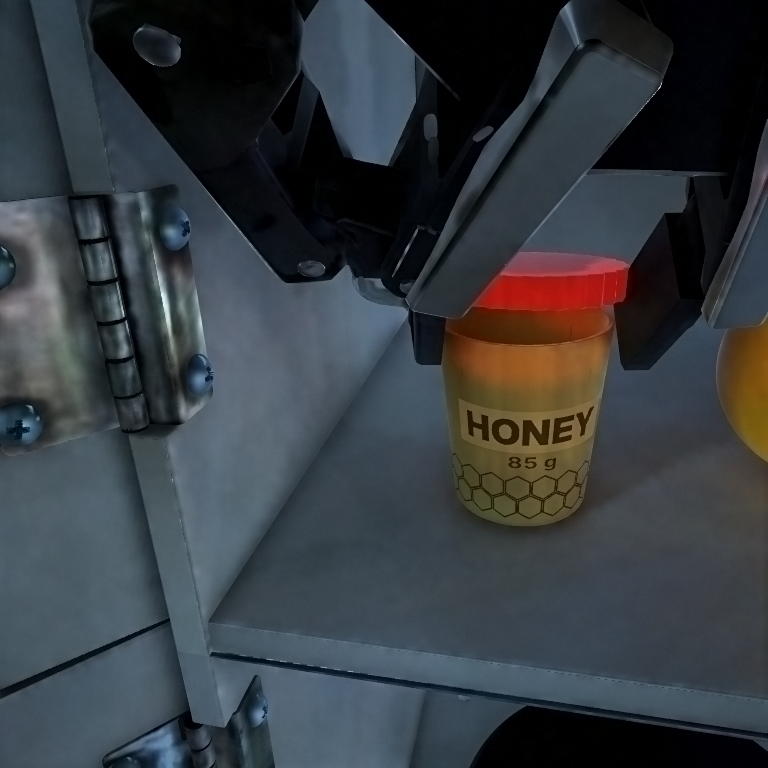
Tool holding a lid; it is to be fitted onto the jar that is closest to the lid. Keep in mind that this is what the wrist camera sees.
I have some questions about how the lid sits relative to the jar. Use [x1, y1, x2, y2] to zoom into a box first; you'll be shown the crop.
[350, 190, 640, 480]
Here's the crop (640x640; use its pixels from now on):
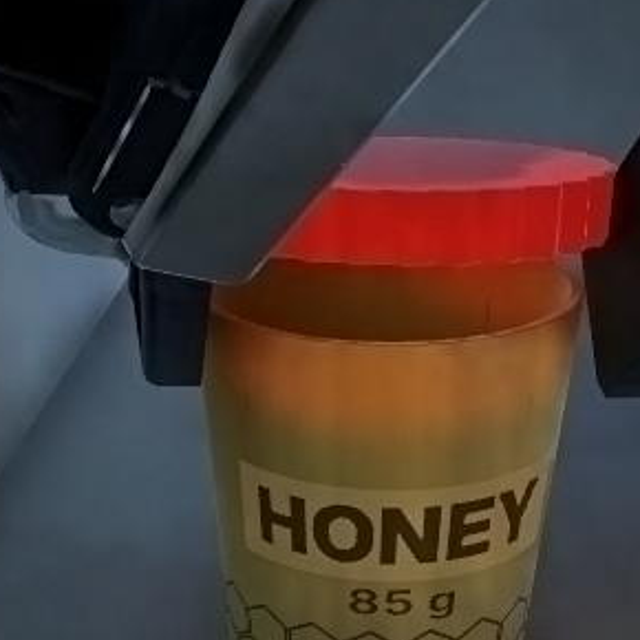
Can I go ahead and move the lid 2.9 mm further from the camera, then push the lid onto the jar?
Not yet. That move goes the wrong way. Swing the lid's top 6 degrees nearer to the camera, pivoting on its lower end. Move the lid 2.9 mm nearer to the camera. Then push it straight on.
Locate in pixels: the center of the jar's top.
(383, 279)
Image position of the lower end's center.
(388, 225)
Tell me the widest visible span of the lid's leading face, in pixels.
438 px
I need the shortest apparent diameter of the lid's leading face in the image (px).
73 px
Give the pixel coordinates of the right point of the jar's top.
(585, 282)
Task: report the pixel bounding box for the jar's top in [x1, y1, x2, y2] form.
[192, 227, 586, 345]
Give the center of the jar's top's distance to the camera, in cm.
17.8 cm
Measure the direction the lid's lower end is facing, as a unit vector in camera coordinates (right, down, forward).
[0.01, 0.95, 0.30]
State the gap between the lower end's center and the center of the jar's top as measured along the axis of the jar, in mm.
5.7 mm
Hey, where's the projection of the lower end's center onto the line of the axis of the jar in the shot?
(385, 232)
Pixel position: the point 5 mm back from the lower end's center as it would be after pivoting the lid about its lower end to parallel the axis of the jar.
(389, 184)
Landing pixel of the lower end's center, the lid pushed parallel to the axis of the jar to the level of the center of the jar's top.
(386, 272)
